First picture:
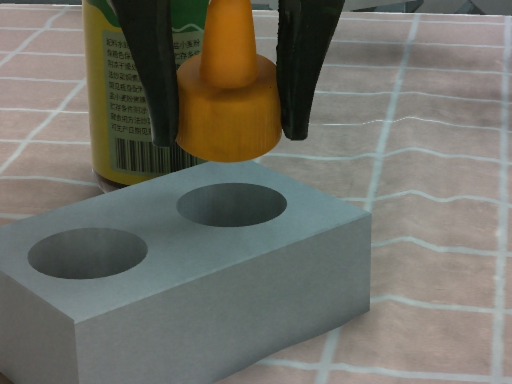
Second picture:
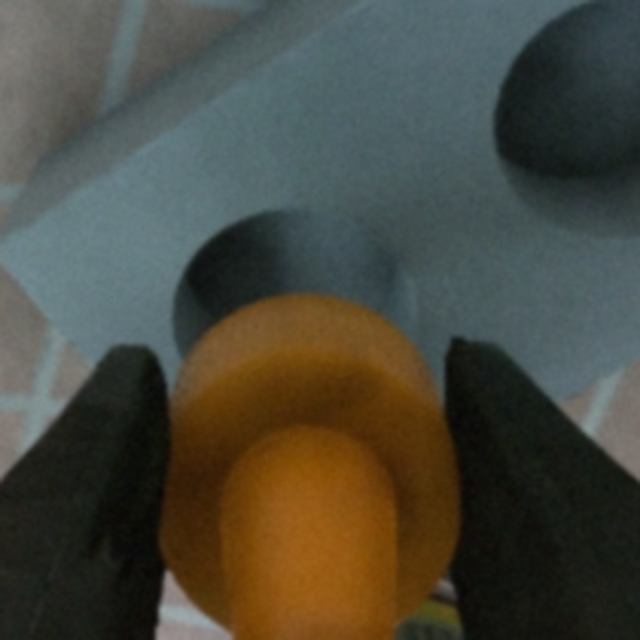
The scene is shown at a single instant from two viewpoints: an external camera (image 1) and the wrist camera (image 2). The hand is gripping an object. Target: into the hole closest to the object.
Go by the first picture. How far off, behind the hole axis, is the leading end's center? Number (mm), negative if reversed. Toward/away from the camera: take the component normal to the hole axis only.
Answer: 1
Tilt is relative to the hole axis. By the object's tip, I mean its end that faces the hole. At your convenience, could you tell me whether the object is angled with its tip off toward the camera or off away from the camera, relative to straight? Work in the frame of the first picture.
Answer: Away
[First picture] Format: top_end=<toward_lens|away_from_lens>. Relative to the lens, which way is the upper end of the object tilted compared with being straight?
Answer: top_end=toward_lens
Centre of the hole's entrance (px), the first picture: (231, 204)
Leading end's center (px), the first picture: (227, 132)
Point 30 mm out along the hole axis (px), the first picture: (229, 107)
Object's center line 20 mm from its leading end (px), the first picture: (227, 72)
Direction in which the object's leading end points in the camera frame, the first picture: [-0.01, 0.80, 0.59]
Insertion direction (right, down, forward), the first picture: [0.02, 0.92, 0.39]
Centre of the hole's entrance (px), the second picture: (294, 320)
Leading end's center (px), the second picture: (304, 427)
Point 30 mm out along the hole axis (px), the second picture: (302, 467)
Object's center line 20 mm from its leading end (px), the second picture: (310, 513)
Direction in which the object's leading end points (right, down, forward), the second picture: [0.00, -0.08, 1.00]
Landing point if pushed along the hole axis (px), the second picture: (298, 324)
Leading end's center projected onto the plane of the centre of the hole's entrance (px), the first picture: (229, 203)
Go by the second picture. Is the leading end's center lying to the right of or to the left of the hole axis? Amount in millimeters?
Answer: 1 mm right
